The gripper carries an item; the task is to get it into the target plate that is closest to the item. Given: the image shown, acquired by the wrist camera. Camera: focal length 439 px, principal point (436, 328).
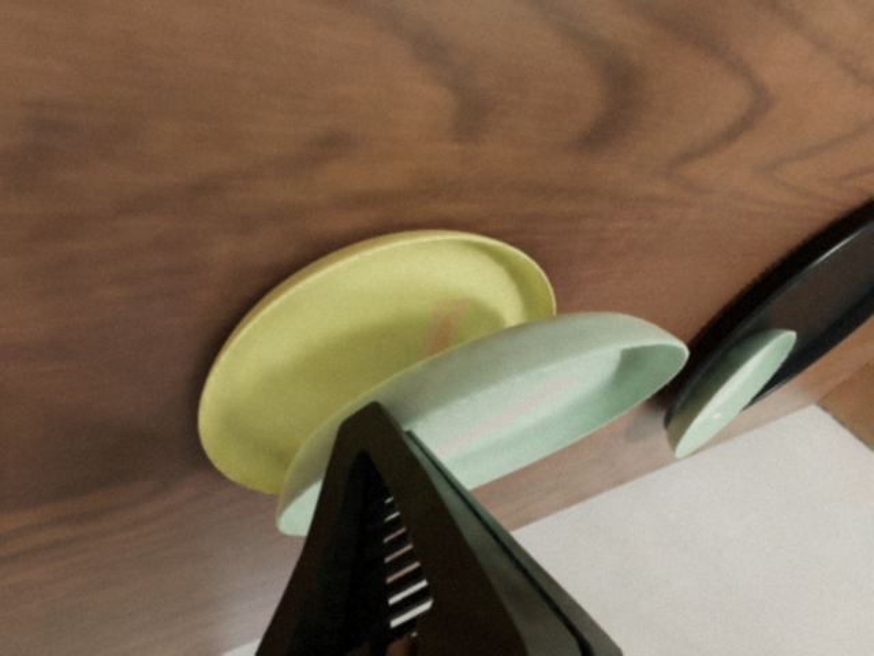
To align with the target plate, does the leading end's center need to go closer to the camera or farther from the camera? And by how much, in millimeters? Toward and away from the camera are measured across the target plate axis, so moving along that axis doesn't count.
1.5 mm farther
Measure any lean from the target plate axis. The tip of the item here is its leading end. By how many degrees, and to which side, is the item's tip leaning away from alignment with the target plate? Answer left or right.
7 degrees, right
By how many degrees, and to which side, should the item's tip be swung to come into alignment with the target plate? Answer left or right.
7 degrees, left
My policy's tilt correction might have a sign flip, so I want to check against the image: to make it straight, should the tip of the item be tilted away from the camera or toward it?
The tip should be tilted away from the camera.
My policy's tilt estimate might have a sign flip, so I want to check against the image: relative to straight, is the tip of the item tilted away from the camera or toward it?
The tip is tilted toward the camera.
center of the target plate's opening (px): (402, 392)
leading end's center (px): (470, 410)
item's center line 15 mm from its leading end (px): (483, 439)
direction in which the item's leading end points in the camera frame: [-0.36, -0.82, 0.45]
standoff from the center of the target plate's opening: 28.7 mm
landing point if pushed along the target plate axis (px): (445, 367)
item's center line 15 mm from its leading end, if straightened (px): (486, 435)
